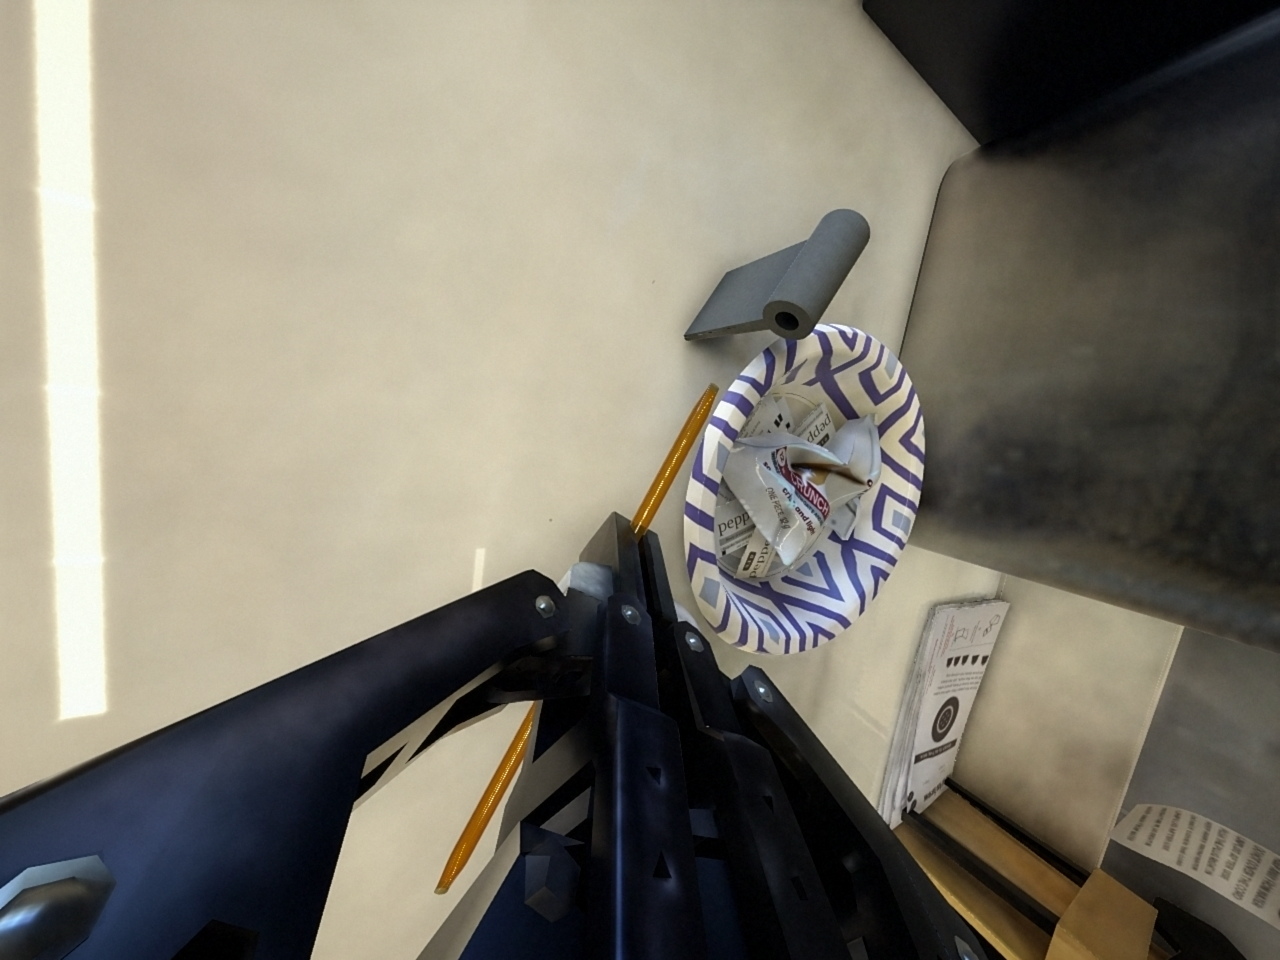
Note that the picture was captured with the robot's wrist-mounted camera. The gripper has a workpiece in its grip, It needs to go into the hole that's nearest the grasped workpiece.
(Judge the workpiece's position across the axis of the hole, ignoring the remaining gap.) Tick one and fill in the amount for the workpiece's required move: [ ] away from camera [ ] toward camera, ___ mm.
Toward camera, 6 mm
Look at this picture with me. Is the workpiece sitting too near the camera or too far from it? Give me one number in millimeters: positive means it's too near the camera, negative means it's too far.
-6 mm
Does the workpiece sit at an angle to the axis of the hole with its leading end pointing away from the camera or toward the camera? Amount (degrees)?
toward, 3 deg
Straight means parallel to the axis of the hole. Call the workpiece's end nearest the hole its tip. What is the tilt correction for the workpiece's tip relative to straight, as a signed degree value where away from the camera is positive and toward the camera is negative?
+3°
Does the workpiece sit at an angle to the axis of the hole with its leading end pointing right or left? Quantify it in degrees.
left, 4 deg
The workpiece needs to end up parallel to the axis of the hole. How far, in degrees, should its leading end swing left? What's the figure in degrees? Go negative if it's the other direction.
-4
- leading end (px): (715, 385)
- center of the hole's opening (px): (786, 321)
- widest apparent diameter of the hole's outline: 25 px
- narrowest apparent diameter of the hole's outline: 17 px
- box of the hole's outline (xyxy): [775, 311, 798, 330]
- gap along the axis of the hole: 27 mm
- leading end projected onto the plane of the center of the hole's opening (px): (758, 318)
